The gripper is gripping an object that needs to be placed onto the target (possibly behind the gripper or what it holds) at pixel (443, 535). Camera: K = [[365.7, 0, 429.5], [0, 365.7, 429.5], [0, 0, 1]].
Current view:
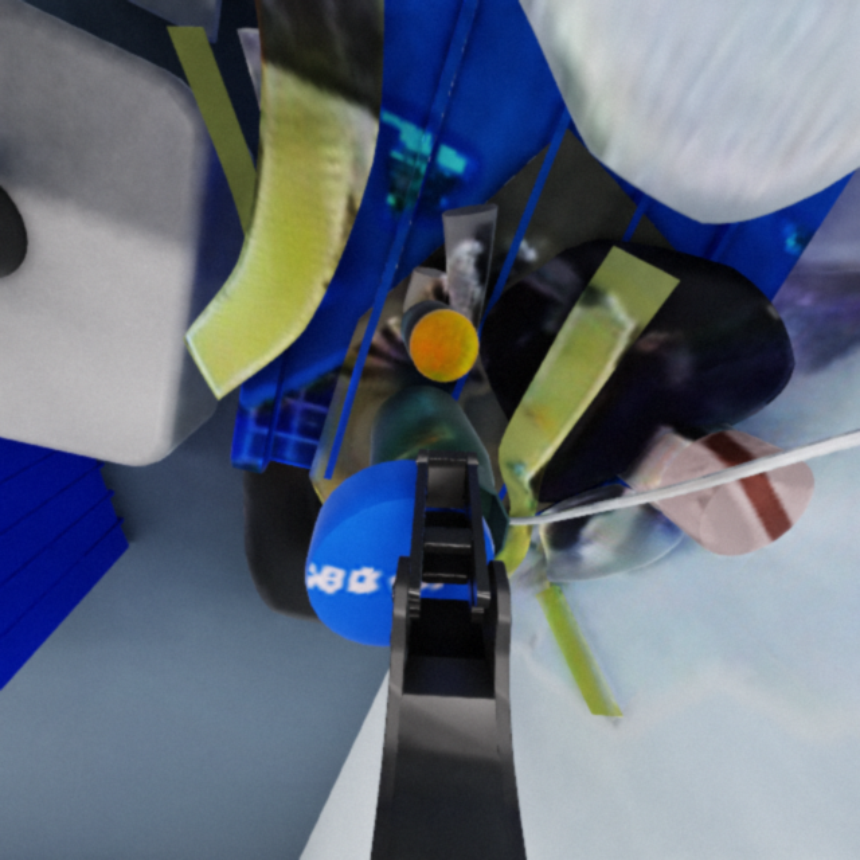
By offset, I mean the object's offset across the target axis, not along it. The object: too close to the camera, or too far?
Too close
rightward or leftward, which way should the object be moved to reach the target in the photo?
rightward
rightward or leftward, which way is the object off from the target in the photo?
leftward
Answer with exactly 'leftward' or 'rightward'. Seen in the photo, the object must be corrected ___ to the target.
rightward
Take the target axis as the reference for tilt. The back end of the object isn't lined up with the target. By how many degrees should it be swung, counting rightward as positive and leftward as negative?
-3°
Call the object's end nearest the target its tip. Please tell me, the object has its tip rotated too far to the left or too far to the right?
Too far to the left.
